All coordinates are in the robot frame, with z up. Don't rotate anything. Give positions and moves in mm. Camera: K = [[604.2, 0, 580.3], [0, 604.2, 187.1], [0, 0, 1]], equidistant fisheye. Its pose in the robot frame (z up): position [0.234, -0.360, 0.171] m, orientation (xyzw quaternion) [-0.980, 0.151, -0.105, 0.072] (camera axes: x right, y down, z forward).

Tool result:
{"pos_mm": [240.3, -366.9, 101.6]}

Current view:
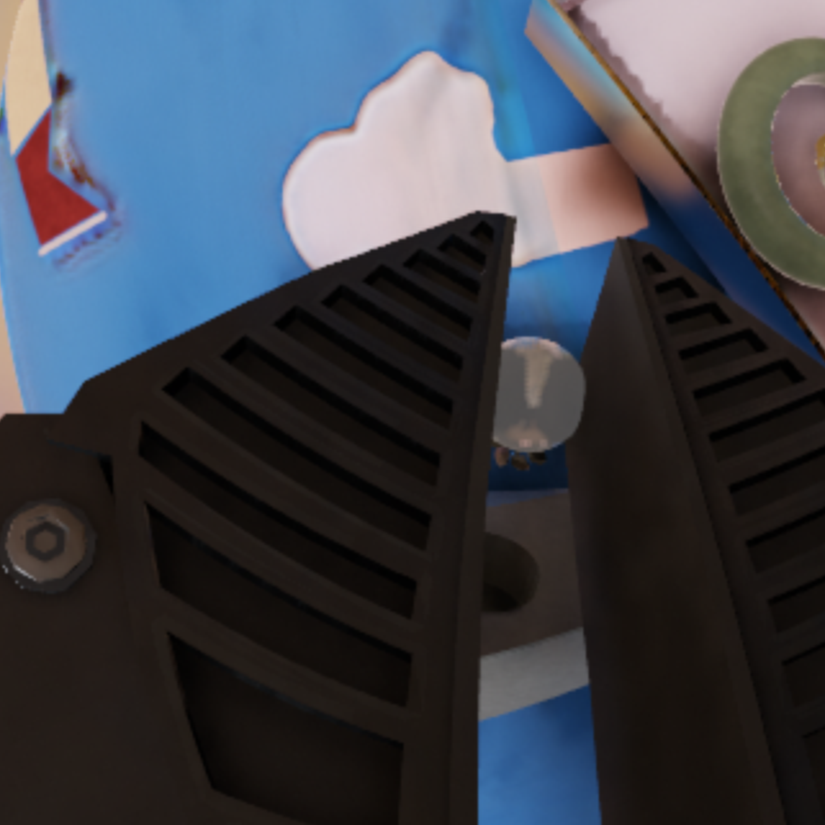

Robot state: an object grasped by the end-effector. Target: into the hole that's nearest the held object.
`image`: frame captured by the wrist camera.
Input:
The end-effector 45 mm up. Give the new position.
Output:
[240.3, -366.9, 146.6]
